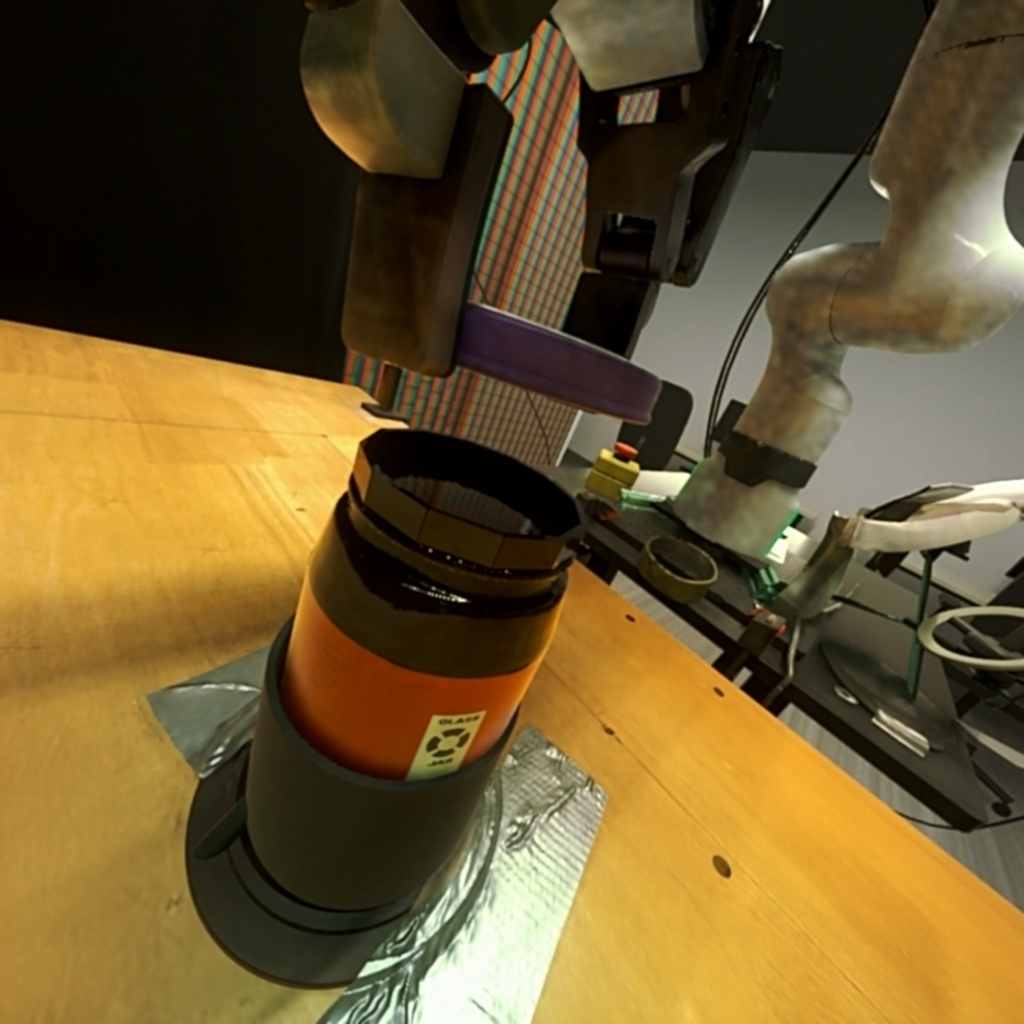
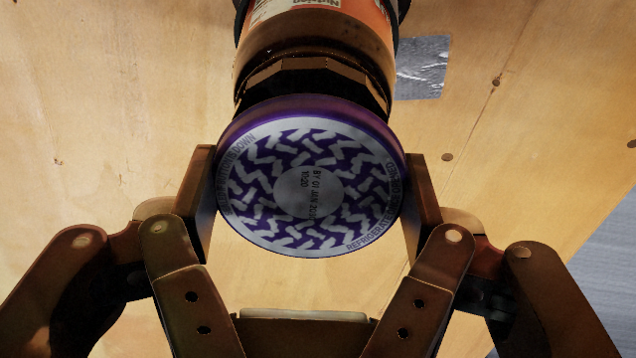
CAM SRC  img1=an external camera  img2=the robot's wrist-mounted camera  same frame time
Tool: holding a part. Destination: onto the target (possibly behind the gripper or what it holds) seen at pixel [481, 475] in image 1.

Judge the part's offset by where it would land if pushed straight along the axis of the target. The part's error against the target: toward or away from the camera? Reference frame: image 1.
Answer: Away
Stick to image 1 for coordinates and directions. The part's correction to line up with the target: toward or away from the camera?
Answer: Toward
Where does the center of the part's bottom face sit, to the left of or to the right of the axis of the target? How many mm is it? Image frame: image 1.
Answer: 1.3 mm left
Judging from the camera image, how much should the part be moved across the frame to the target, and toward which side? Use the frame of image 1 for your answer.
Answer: 1.3 mm toward the right
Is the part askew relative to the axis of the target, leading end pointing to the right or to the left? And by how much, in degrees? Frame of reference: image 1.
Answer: 3° right
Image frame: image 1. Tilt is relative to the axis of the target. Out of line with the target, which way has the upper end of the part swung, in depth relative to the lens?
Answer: Away from the lens
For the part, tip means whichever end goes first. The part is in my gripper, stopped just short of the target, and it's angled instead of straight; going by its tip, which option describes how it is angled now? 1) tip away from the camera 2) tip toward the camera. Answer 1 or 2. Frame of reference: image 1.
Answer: 2
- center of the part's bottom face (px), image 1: (512, 376)
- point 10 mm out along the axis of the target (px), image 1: (494, 439)
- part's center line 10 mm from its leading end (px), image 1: (526, 332)
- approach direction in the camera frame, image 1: [-0.36, 0.85, 0.38]
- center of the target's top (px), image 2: (309, 134)
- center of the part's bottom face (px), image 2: (309, 176)
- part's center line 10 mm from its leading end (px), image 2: (308, 195)
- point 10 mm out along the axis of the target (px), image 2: (308, 151)
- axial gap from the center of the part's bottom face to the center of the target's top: 25.5 mm
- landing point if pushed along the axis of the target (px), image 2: (312, 130)
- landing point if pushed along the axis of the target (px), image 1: (477, 470)
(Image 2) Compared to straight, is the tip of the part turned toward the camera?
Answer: No
